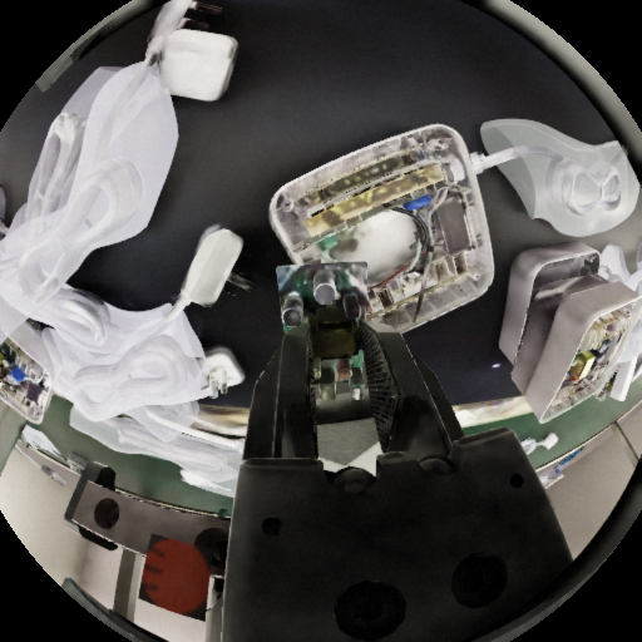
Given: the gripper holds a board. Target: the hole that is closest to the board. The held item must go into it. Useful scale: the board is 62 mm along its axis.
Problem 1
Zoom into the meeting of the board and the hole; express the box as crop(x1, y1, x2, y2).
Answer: crop(180, 210, 430, 460)
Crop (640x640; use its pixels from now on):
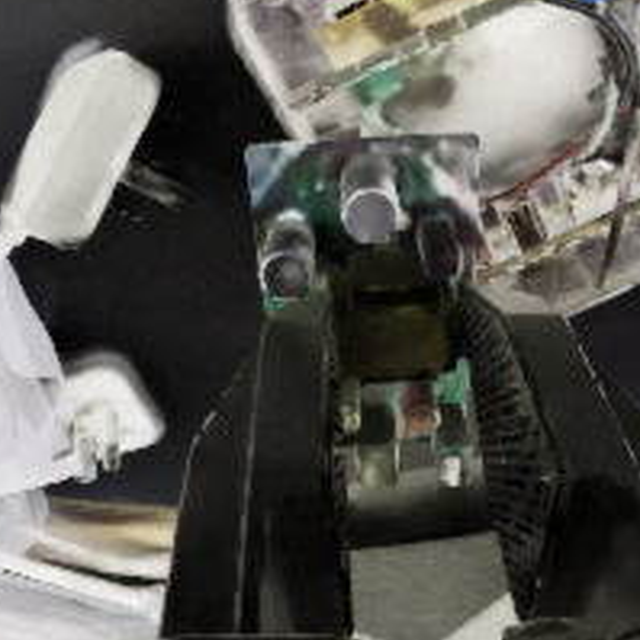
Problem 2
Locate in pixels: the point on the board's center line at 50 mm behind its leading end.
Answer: (368, 227)
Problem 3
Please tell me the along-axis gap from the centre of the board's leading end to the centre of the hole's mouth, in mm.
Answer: 9 mm
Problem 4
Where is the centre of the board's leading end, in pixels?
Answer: (377, 466)
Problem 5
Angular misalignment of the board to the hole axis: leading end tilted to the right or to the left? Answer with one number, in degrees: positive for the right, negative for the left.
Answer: -9.2
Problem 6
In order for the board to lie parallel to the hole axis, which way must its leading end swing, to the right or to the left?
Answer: right
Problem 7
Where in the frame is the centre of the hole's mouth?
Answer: (404, 508)
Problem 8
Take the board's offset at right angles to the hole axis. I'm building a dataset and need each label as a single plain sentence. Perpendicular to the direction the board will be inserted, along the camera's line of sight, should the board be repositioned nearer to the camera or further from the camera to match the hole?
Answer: It should be repositioned nearer to the camera.
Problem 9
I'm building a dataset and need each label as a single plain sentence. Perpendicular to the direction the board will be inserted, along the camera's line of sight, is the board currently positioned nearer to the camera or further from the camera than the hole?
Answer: It is positioned further from the camera.
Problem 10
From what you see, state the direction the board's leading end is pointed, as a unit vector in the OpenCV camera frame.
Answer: [0.04, 0.86, 0.51]
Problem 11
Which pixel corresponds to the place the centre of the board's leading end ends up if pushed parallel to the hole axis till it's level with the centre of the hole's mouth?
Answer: (385, 495)
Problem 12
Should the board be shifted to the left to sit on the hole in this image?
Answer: No
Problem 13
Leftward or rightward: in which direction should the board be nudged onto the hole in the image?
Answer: Rightward
